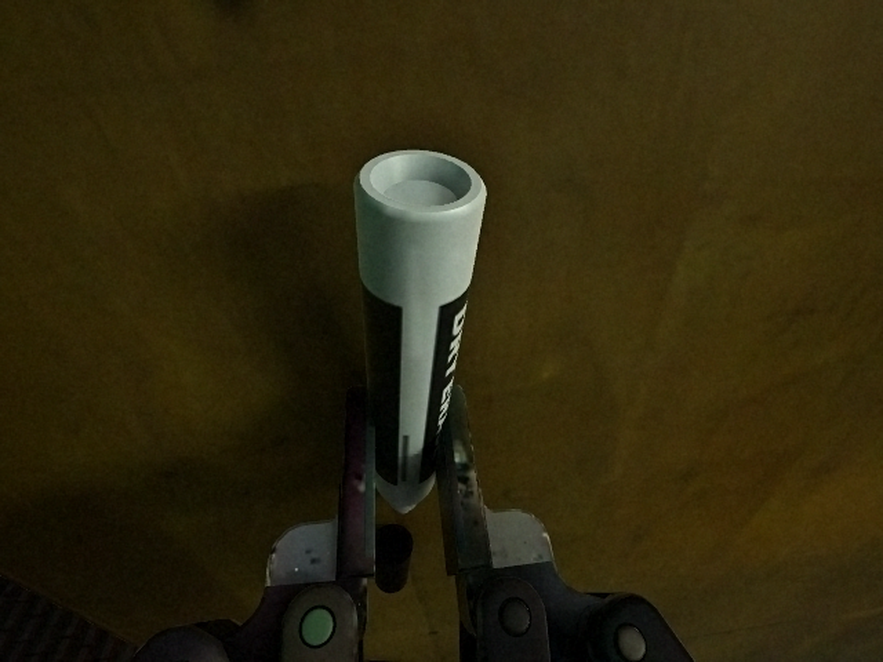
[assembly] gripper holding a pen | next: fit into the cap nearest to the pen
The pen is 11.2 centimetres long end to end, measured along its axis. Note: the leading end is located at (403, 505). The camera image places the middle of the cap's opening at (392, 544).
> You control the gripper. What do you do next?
Swing the pen's rear end 8° further from the camera, pivoting on its leading end. Shift the pen 3.0 mm to the left and 2.5 mm nearer to the camera. Then push it straight in.
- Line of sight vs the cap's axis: 24°
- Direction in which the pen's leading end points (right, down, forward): [-0.09, 0.67, 0.74]
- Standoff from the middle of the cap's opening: 21.3 mm
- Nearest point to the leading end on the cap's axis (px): (393, 513)
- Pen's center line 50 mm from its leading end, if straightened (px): (408, 401)
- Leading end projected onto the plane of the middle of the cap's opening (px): (401, 536)
